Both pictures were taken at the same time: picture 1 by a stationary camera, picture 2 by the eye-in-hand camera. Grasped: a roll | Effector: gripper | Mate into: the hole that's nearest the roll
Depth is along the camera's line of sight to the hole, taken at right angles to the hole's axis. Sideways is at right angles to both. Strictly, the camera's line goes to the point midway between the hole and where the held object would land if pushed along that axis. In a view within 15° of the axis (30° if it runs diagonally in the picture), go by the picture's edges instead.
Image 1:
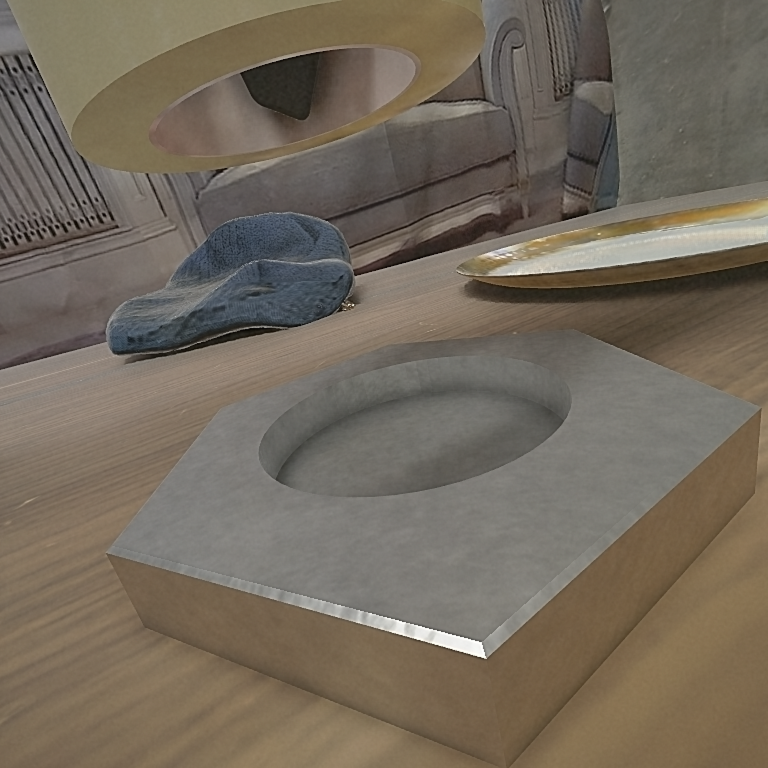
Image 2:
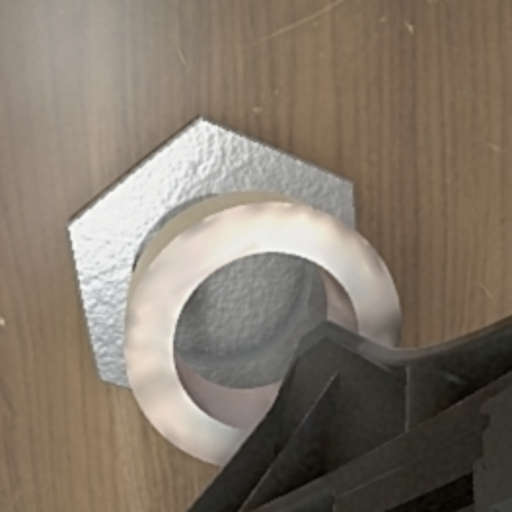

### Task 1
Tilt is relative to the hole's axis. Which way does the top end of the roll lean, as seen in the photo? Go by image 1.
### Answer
Left
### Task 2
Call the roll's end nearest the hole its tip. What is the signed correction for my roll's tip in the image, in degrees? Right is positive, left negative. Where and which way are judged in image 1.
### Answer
-3°
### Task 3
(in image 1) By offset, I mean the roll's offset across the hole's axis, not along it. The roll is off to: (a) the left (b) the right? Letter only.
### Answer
a
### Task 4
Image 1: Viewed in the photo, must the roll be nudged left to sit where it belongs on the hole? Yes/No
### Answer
No
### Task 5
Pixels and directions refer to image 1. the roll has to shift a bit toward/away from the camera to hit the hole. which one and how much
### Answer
away, 3.9 mm
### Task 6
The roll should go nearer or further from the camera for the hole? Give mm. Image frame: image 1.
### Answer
Further, 3.9 mm.
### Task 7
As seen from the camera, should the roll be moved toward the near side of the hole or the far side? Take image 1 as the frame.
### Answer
far
